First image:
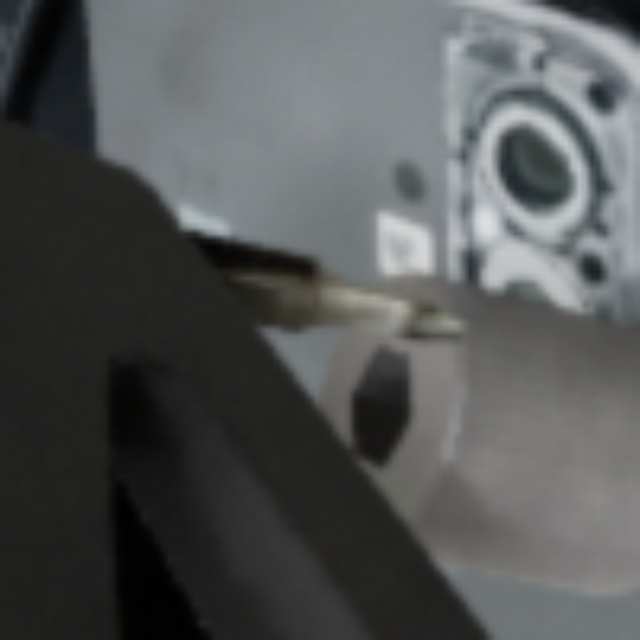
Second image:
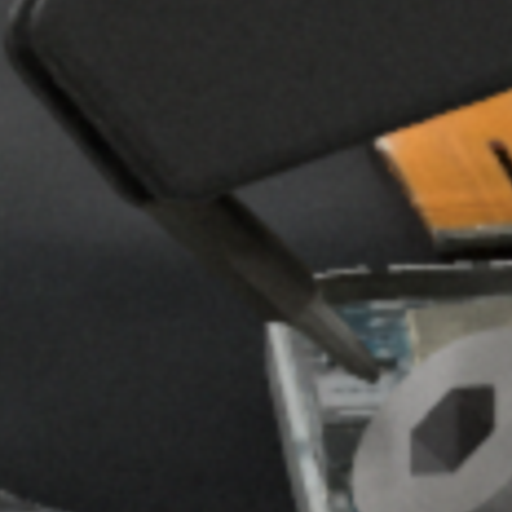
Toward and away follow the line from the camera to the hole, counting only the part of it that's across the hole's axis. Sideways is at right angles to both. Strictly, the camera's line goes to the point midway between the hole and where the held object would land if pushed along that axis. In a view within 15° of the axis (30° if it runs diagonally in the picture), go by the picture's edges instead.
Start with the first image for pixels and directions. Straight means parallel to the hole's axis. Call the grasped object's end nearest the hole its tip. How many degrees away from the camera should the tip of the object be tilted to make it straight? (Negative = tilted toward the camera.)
4°
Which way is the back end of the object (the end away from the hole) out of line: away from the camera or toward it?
Away from the camera
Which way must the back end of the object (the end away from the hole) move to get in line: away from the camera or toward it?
Toward it
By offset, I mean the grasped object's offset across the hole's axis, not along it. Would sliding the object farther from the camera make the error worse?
No
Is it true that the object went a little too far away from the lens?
No
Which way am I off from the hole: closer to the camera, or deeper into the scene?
Closer to the camera.
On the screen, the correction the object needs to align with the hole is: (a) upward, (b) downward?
(b) downward
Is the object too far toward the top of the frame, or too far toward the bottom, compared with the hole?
Too far toward the top
